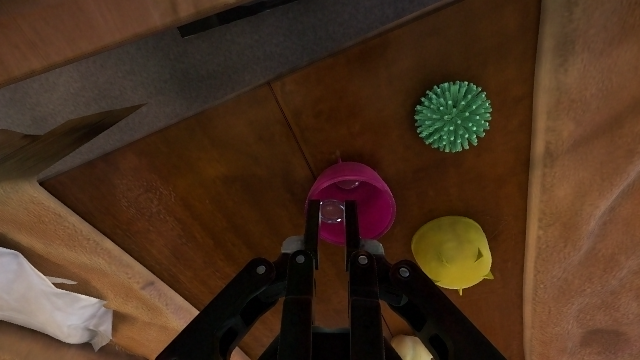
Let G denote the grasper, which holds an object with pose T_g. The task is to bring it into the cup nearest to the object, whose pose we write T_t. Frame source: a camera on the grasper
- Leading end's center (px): (331, 208)
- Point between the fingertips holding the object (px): (331, 210)
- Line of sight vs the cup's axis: 40°
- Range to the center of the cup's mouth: 18.1 cm
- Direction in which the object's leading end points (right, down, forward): [0.03, -0.62, 0.78]
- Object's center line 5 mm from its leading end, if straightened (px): (331, 213)
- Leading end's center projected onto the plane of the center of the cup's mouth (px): (331, 206)
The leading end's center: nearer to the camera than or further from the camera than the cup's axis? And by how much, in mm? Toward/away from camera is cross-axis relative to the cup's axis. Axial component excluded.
7.6 mm nearer
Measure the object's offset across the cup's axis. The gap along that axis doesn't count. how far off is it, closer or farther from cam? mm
closer, 7.6 mm
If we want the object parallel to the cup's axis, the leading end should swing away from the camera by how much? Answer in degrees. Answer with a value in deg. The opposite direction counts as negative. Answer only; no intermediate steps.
5
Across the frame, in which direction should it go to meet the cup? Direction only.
right
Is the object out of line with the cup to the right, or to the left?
left
